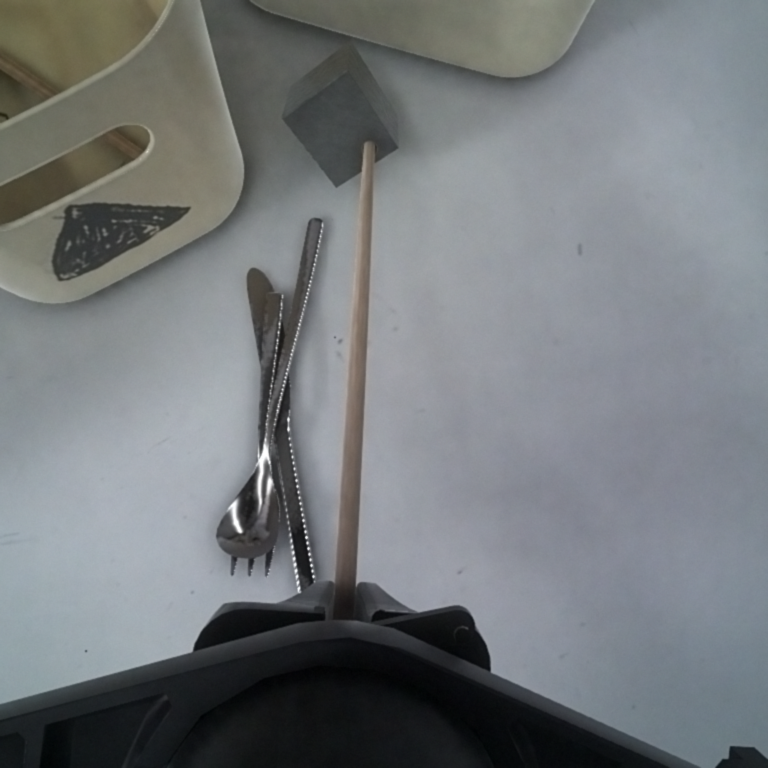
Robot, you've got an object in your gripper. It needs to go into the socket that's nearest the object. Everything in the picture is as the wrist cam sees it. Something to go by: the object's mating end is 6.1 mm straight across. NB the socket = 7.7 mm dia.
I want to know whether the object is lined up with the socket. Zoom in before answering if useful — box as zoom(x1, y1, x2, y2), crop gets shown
zoom(310, 90, 410, 190)
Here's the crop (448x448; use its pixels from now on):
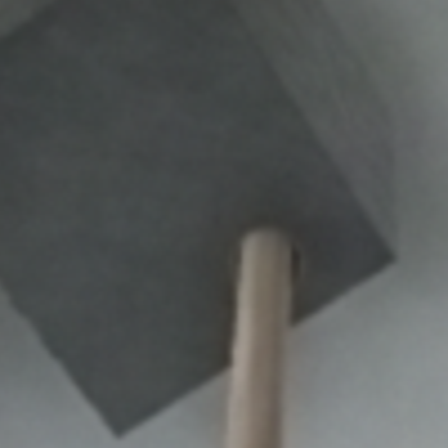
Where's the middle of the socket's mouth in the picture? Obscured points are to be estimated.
(267, 264)
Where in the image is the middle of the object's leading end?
(267, 245)
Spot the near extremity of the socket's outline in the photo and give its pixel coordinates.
(269, 232)
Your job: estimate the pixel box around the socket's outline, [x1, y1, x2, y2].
[235, 232, 300, 296]
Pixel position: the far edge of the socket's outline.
(266, 296)
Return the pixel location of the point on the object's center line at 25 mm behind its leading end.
(258, 400)
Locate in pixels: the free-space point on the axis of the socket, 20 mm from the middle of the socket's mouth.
(264, 349)
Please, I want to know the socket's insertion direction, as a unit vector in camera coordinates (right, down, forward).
[0.00, -0.75, 0.66]
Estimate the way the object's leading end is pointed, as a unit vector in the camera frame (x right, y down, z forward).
[0.03, -0.88, 0.47]
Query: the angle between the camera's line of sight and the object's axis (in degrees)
39°
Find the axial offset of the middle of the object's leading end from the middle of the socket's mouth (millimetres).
3.7 mm
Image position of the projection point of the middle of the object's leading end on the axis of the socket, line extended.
(267, 279)
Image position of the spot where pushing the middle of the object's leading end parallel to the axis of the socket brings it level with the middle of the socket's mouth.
(267, 230)
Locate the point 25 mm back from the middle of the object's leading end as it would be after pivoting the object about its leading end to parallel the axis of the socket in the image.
(262, 353)
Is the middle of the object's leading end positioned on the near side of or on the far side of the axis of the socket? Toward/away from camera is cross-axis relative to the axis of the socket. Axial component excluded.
near side
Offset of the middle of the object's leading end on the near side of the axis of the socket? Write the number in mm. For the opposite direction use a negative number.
4.0
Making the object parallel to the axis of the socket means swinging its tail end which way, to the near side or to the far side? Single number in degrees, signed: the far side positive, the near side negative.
-13
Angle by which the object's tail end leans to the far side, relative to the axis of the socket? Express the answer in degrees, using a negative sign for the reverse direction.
13
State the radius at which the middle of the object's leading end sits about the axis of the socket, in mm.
4.0 mm
